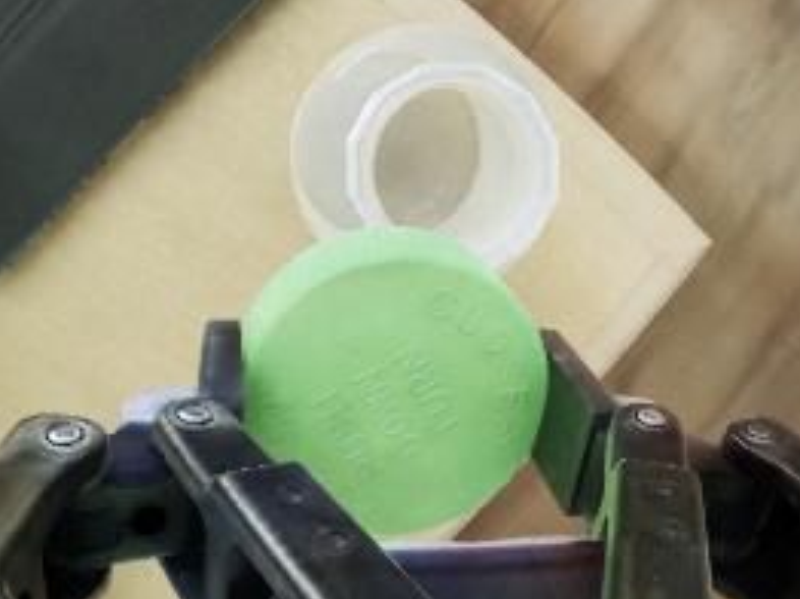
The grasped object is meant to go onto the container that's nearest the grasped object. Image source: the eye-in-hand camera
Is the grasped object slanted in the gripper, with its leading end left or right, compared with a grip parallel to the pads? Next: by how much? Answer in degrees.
0 deg

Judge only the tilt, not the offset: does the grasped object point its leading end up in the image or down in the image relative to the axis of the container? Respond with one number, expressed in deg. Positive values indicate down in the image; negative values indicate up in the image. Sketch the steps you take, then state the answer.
Leading end at (381, 366)
10 mm back along its center line: (389, 389)
If it were straight, that would be at (387, 381)
The difference has a component of 7.9 px down in the image
At about 4.99 px/mm, that's 7.9 / 4.99 = 1.6 mm
Its tail end leans asin(1.6 / 10) = 9° that way, so its leading end points up in the image
=> -9

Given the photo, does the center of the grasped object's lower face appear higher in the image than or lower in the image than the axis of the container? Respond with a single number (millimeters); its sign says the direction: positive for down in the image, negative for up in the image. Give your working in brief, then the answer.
Leading end at (381, 366), container at (457, 170)
Gap along the axis ≈ 37.9 mm
Pushed straight on, it lands at (365, 321)
Its miss has a component of 153.0 px down in the image
Scale that way ≈ 4.1 px/mm
Offset = 153.0 / 4.1 = 37.3 mm
=> 37.3

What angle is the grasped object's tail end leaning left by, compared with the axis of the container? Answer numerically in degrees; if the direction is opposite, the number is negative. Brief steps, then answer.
Leading end at (381, 366)
10 mm back along its center line: (389, 389)
If it were straight, that would be at (387, 381)
The difference has a component of 3.1 px right
At about 5.18 px/mm, that's 3.1 / 5.18 = 0.6 mm
Its tail end leans asin(0.6 / 10) = 3° that way, so its leading end points left
=> -3

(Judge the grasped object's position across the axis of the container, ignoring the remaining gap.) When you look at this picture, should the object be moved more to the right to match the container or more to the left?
right

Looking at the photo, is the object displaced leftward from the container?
Yes
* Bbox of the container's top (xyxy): [350, 62, 559, 276]
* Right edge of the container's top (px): (561, 174)
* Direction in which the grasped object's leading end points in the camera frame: [0.03, -0.35, 0.93]
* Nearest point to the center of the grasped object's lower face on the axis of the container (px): (495, 183)
